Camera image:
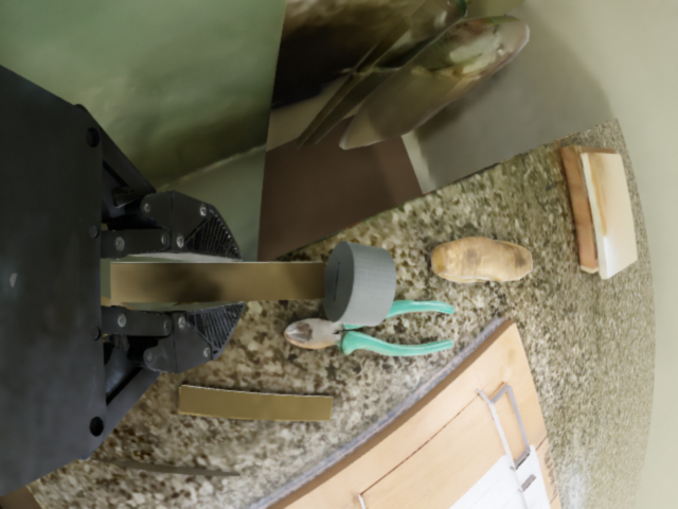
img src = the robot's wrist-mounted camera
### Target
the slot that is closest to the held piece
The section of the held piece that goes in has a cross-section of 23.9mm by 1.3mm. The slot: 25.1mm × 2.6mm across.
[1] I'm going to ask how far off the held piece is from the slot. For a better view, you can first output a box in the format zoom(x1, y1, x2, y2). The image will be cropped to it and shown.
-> zoom(170, 160, 380, 370)
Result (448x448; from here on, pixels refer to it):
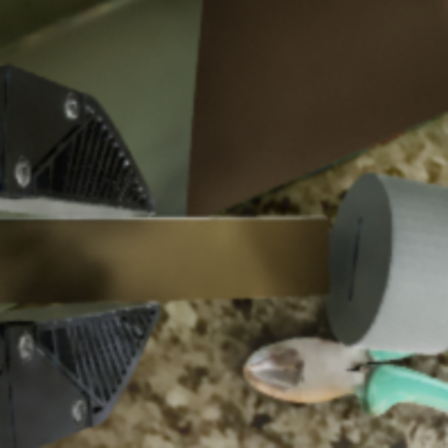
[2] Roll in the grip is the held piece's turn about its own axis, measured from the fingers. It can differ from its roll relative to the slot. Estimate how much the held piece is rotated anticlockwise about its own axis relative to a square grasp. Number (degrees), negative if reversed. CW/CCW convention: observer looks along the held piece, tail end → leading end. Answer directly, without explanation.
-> -1
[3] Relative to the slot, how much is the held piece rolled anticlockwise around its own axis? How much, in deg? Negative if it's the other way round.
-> 0
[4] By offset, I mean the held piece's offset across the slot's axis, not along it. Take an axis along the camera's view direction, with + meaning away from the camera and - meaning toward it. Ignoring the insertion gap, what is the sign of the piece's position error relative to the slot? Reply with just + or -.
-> +
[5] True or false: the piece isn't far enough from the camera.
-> False
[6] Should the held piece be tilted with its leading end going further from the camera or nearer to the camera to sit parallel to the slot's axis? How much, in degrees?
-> 0°
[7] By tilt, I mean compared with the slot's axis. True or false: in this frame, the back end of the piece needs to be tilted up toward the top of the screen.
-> True
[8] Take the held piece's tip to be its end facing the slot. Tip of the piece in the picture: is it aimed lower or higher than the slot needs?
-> higher
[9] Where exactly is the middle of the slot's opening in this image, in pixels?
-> (355, 259)
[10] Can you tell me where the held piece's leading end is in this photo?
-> (328, 255)
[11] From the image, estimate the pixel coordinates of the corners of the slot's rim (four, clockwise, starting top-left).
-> (358, 218), (362, 217), (351, 301), (348, 300)
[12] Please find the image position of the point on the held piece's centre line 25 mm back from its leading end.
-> (249, 257)
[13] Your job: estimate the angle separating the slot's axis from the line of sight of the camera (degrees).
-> 68
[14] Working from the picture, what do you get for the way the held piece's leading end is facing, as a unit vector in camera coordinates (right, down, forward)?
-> [0.93, 0.00, 0.37]
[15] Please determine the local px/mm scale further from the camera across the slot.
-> 1.2
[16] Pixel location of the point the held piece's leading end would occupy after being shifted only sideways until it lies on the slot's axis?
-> (338, 256)
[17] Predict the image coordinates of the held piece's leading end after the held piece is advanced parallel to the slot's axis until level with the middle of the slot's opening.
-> (345, 257)
